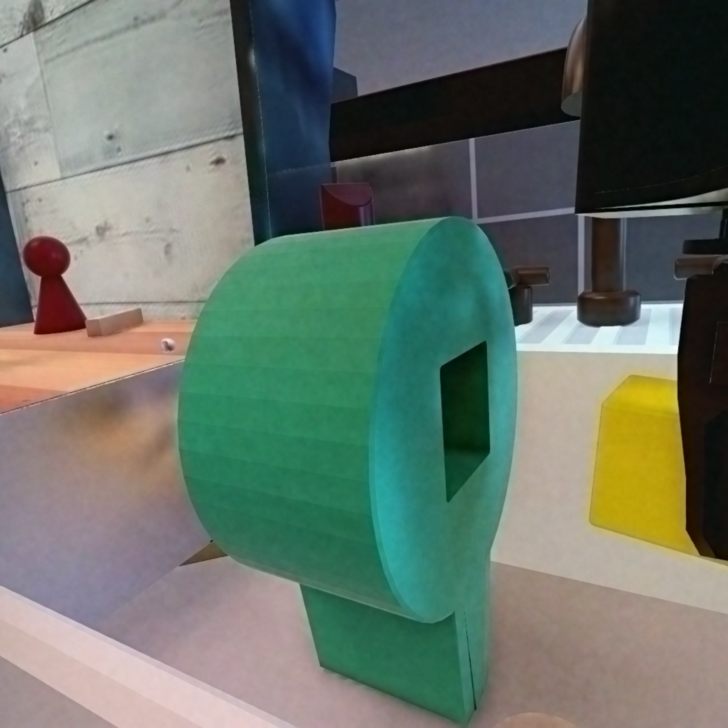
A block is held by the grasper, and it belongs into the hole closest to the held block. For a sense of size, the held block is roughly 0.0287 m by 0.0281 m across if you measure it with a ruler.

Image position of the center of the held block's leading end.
(609, 444)
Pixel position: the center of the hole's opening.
(468, 415)
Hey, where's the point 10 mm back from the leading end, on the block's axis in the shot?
(658, 454)
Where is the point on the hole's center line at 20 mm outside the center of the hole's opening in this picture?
(547, 422)
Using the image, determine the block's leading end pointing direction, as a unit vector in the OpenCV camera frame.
[-0.80, -0.14, 0.58]
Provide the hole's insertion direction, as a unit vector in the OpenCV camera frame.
[-0.86, -0.04, 0.51]
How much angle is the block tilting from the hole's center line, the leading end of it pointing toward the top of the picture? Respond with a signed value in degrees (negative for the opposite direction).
+6.4
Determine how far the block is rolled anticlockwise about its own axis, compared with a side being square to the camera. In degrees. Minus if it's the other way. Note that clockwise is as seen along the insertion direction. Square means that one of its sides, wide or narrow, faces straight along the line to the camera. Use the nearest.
+20.1
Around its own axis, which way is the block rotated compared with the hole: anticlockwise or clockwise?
Clockwise
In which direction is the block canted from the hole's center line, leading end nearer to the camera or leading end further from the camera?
Further
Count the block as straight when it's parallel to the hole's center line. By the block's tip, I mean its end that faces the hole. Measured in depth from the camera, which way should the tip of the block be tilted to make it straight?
Toward the camera
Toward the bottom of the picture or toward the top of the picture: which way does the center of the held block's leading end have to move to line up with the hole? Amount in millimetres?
Up, 3.6 mm
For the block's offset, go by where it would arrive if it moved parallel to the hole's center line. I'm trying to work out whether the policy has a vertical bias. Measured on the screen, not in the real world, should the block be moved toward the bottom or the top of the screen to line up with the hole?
Top
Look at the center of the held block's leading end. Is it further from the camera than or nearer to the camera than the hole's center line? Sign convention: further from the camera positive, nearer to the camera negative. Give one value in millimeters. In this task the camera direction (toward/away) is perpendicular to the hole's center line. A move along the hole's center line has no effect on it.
+1.4
